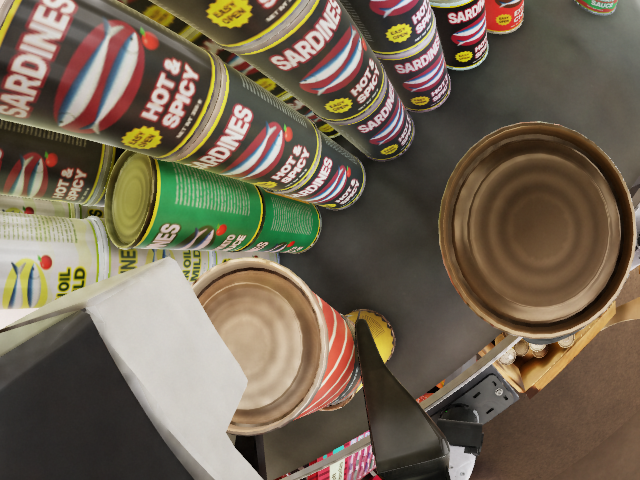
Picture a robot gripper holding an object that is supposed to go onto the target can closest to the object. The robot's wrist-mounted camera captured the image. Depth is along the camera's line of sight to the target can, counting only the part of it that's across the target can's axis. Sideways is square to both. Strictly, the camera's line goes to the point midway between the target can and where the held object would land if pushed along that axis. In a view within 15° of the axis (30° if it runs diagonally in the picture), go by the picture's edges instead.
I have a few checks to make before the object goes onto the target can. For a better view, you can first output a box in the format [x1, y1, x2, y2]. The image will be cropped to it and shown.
[140, 160, 460, 480]
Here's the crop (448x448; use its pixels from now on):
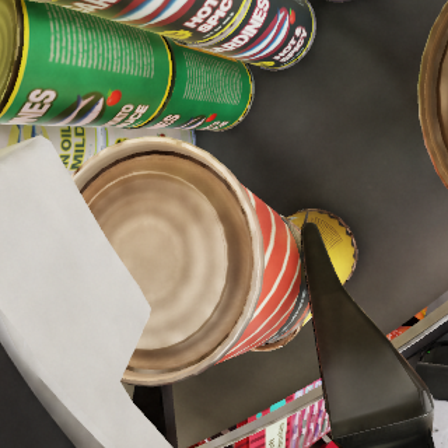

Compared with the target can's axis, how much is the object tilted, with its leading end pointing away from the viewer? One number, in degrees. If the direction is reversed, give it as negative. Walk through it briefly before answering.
Leading end at [250, 277]
50 mm back along its center line: [201, 270]
If it were straight, that would be at [170, 321]
The difference has a component of 45.1 px toward the viewer
At about 2.63 px/mm, that's 45.1 / 2.63 = 17.1 mm
Its rear end leans asin(17.1 / 50) = 20° that way, so its leading end points away from the viewer
So: 20

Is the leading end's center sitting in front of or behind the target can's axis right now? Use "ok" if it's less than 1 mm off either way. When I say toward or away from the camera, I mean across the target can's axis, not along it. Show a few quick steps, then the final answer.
Leading end at [250, 277], target can at [247, 297]
Gap along the axis ≈ 19.1 mm
Pushed straight on, it lands at [271, 264]
Its miss has a component of 37.4 px toward the viewer
Scale that way ≈ 1.99 px/mm
Offset = 37.4 / 1.99 = 18.8 mm
So: in front

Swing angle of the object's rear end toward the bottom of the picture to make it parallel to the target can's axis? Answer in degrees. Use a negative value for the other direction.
9

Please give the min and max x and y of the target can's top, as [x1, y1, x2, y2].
[196, 238, 305, 352]

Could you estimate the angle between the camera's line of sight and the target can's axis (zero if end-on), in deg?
34°

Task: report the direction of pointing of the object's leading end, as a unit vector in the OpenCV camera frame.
[0.27, 0.38, 0.89]

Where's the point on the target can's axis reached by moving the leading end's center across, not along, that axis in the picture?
[225, 311]
